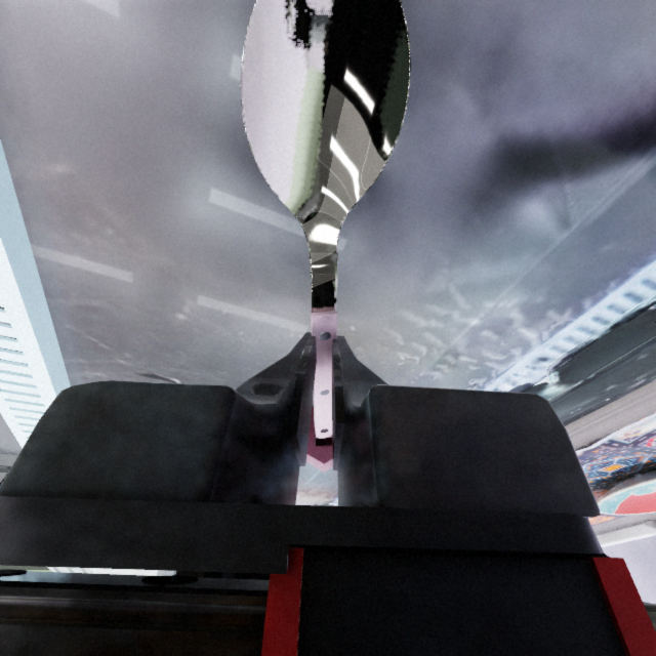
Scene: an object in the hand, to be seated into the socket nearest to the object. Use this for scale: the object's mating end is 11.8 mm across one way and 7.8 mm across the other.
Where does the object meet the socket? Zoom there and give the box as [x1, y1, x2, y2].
[270, 370, 380, 480]
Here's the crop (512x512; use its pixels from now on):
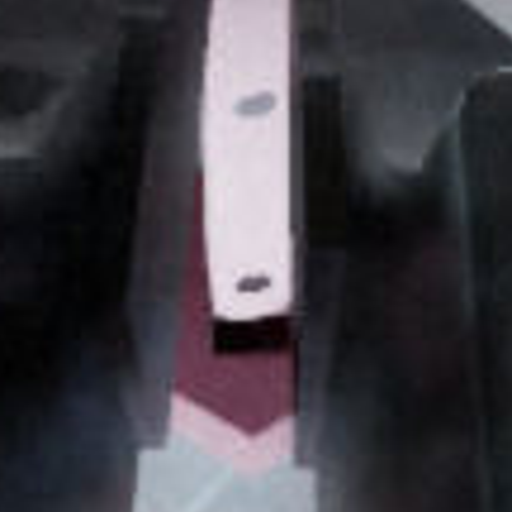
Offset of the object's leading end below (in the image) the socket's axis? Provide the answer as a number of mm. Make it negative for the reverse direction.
-4
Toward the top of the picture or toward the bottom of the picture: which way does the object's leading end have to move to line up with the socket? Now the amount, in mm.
Down, 4 mm
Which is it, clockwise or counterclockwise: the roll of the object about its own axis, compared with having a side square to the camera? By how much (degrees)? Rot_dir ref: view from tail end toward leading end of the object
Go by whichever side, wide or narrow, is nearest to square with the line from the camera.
Counterclockwise, 9 degrees
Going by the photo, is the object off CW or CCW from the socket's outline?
It's off 7° CCW.
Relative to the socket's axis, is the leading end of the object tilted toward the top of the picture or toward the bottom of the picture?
Down
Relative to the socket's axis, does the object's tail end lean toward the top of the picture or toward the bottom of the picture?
Up
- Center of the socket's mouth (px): [250, 323]
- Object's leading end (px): [249, 295]
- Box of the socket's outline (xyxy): [208, 291, 293, 355]
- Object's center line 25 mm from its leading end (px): [249, 211]
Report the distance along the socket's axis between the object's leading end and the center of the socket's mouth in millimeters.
Unclear when looking along the axis: about 0 to 6 mm. A side view would settle it.
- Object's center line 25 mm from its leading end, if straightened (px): [247, 248]
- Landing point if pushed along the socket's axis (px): [249, 297]
